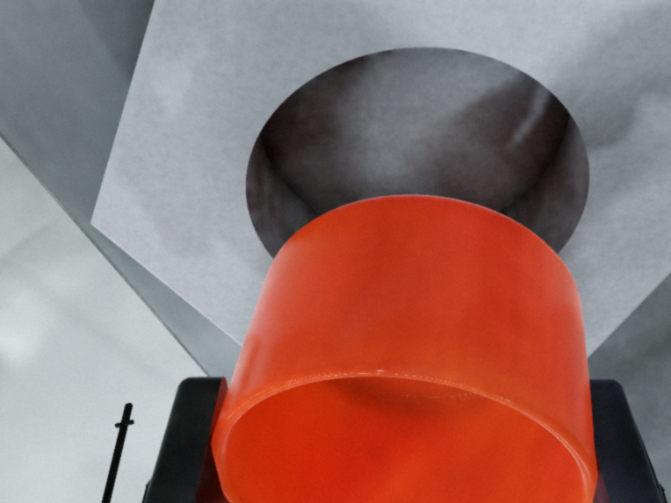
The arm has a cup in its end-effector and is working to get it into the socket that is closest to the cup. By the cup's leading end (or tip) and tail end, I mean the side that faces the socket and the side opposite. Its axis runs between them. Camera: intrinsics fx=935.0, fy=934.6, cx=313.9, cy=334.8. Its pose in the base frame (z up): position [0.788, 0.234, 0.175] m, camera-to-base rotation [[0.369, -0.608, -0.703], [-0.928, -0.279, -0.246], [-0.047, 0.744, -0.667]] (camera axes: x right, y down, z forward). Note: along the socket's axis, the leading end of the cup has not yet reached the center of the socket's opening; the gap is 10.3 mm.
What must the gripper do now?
Swing the cup's tail end 6.5° to the right, pivoting on its leading end. Shift the cup 13.9 mm nearer to the camera. Then guide it straight in.
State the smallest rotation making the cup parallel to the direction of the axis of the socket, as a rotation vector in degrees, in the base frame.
[6, 4, 0]
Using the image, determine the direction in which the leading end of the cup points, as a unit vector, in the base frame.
[0.06, -0.10, -0.99]
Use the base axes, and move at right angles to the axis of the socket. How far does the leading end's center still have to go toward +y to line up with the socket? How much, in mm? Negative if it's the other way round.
6.7
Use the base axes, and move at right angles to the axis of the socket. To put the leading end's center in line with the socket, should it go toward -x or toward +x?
+x
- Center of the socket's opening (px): (414, 199)
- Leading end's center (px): (419, 306)
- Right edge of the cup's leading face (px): (577, 312)
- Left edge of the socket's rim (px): (247, 208)
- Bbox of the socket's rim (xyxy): [246, 47, 588, 314]
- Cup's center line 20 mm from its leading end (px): (408, 404)
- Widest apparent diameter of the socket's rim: 344 px
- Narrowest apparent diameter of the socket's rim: 267 px
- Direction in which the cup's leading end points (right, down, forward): [0.16, -0.75, 0.64]
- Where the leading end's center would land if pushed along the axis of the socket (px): (418, 262)
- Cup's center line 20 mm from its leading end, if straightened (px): (423, 403)
